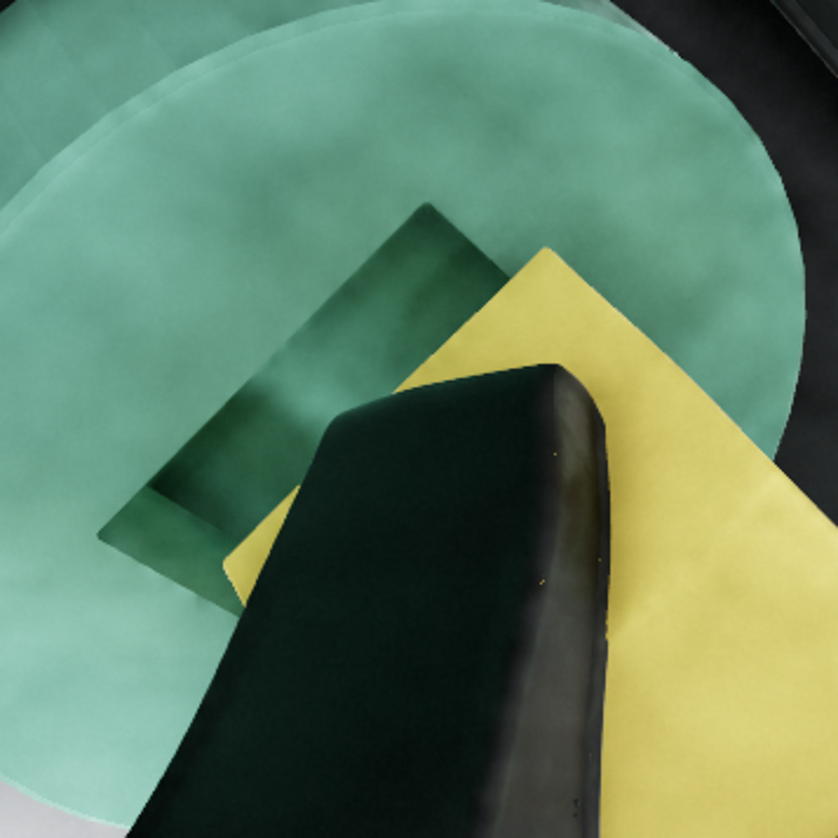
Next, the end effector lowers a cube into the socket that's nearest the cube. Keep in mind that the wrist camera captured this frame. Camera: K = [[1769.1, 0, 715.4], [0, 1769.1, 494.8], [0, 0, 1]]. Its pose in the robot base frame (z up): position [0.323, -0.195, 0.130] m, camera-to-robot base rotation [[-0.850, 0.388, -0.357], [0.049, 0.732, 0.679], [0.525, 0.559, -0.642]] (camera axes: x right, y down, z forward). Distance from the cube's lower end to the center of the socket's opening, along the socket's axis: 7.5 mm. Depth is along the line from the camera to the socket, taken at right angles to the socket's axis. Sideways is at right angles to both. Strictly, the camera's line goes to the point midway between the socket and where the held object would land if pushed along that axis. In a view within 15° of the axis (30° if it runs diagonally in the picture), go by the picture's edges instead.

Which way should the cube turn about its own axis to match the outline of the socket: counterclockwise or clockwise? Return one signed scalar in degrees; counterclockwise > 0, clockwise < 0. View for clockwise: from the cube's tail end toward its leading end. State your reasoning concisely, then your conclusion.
Across its leading end, its midline runs from [359, 656] to [657, 359]
Matched to the socket, that would run from [363, 658] to [654, 356]
So it's rolled about 1° clockwise
Answer: 1
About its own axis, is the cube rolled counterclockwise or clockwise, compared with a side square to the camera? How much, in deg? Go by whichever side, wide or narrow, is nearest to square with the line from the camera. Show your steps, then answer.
Across its leading end, its midline runs from [359, 656] to [657, 359]
Square to the camera, that would run from [341, 641] to [671, 376]
So it's rolled about 8° counterclockwise
Answer: 8° counterclockwise
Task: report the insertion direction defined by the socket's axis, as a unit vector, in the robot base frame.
[0.00, 0.00, -1.00]
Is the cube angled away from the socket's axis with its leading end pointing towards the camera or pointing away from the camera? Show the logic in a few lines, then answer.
If it were straight, the cube would be seen about 46° from end-on
It's seen about 43° from end-on
Its tail end leans 46 - 43 = 3° towards the camera, so its leading end points away from the camera
Answer: Away
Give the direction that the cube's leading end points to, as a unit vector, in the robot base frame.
[-0.01, 0.06, -1.00]
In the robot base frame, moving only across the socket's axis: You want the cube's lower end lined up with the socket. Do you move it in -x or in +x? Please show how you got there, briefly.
Move right ≈ -5.2 mm, along [-0.94, -0.33, 0.00]
Move away from the camera ≈ -3.4 mm, along [-0.33, 0.94, 0.00]
x: -5.2 × -0.94 + -3.4 × -0.33 = 6.0 mm
Answer: +x
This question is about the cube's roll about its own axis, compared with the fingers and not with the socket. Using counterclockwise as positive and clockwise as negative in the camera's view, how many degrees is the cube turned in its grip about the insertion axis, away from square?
-4°
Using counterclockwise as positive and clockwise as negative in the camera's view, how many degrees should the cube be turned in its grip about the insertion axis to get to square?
+4°
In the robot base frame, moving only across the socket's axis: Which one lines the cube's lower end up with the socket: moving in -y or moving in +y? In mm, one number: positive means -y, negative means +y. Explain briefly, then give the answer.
Move right ≈ -5.2 mm, along [-0.94, -0.33, 0.00]
Move away from the camera ≈ -3.4 mm, along [-0.33, 0.94, 0.00]
y: -5.2 × -0.33 + -3.4 × 0.94 = -1.5 mm
Answer: 1.5
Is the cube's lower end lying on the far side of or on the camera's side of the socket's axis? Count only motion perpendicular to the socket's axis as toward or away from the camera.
Far side
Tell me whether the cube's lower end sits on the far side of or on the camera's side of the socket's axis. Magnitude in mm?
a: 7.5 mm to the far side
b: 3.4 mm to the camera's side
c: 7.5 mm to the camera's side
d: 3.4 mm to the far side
d
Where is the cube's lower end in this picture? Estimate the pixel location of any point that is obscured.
[508, 507]
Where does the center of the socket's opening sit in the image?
[401, 471]
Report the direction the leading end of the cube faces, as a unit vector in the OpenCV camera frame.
[-0.51, -0.52, 0.68]
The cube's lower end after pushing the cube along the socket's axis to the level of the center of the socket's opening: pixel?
[468, 457]
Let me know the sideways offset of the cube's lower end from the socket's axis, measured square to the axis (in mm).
6.2
